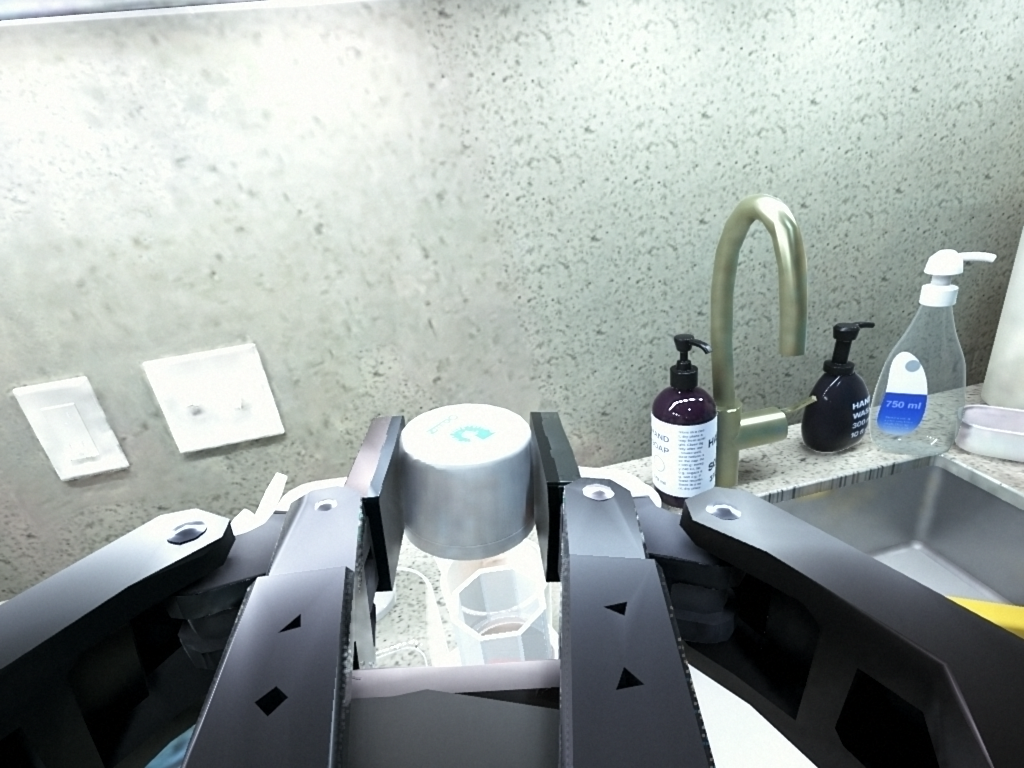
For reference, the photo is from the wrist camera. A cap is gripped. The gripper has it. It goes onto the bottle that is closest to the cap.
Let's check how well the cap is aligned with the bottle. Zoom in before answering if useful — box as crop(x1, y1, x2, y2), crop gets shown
crop(330, 380, 680, 730)
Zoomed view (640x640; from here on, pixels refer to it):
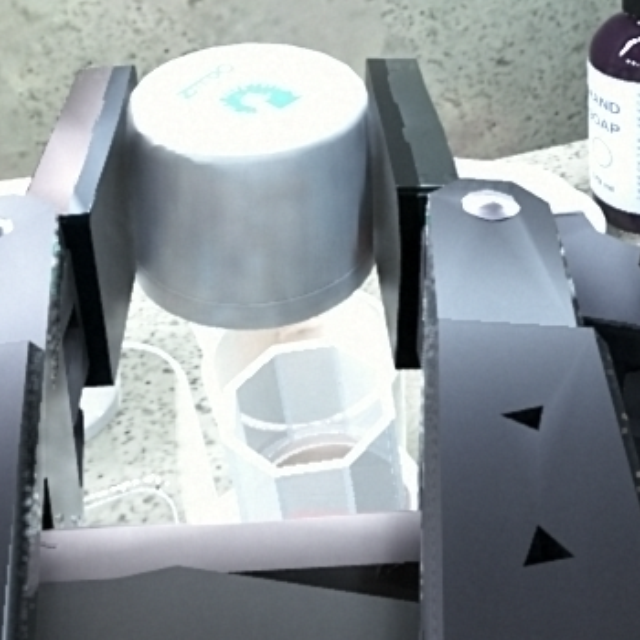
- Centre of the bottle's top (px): x=307, y=401
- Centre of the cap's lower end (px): x=255, y=246
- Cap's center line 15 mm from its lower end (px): x=251, y=149
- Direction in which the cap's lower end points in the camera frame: [0.01, 0.92, 0.39]
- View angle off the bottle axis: 45°

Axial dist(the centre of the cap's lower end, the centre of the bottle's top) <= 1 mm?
No
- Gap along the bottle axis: 32.3 mm
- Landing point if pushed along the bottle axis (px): x=289, y=426

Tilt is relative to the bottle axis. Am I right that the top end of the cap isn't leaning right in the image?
No

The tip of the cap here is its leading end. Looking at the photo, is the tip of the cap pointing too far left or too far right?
It's pointing too far left.

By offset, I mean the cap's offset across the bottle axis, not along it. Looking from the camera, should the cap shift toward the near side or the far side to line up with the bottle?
Far side
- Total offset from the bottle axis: 5.0 mm
